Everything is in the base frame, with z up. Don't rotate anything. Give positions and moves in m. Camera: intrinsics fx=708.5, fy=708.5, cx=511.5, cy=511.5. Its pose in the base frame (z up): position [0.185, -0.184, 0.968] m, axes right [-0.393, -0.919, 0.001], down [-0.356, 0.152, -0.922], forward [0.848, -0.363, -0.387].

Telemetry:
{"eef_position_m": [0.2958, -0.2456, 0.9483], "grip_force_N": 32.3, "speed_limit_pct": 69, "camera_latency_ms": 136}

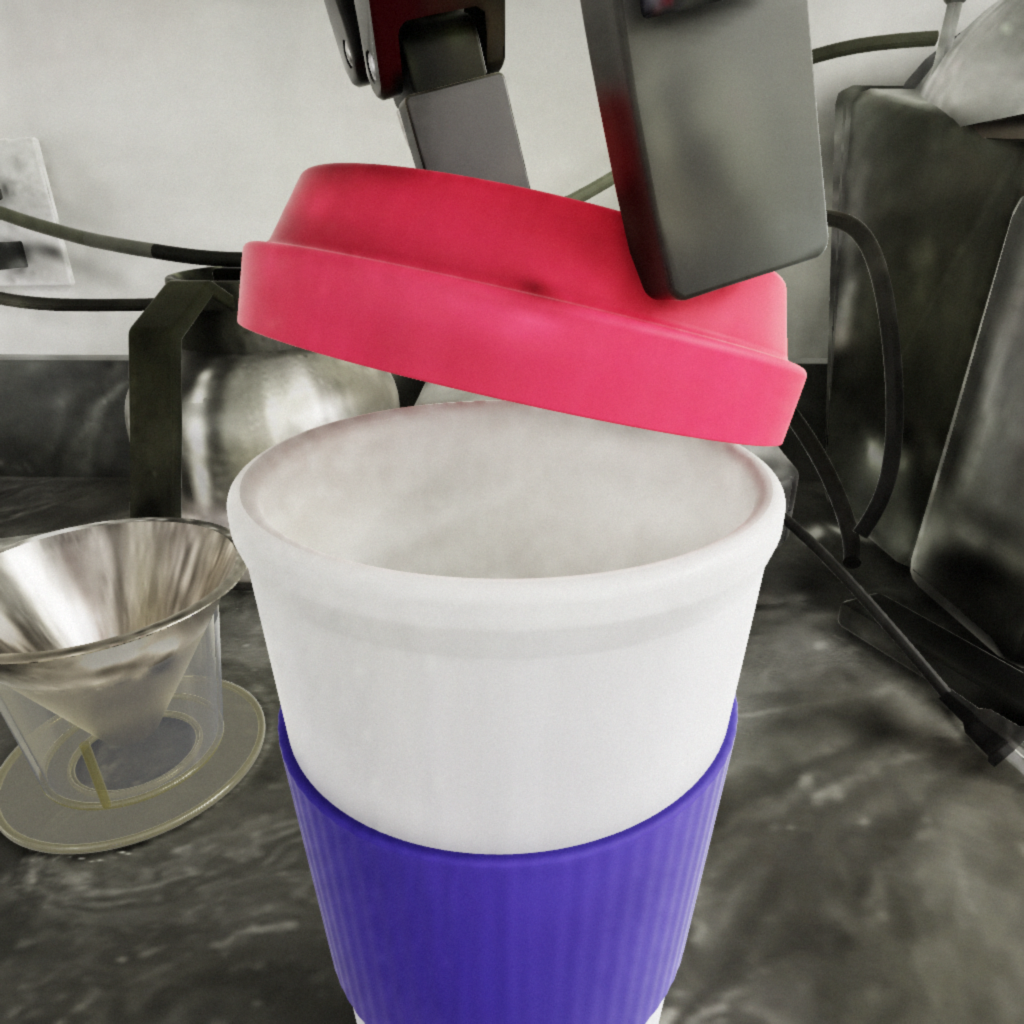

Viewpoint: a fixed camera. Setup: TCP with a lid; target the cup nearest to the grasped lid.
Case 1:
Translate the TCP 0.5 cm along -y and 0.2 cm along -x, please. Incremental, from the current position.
[-0.0020, -0.0050, 0.0000]
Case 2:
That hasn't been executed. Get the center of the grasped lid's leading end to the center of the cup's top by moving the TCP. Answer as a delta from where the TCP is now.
[-0.0063, 0.0042, -0.0126]
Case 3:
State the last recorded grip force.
32.3 N
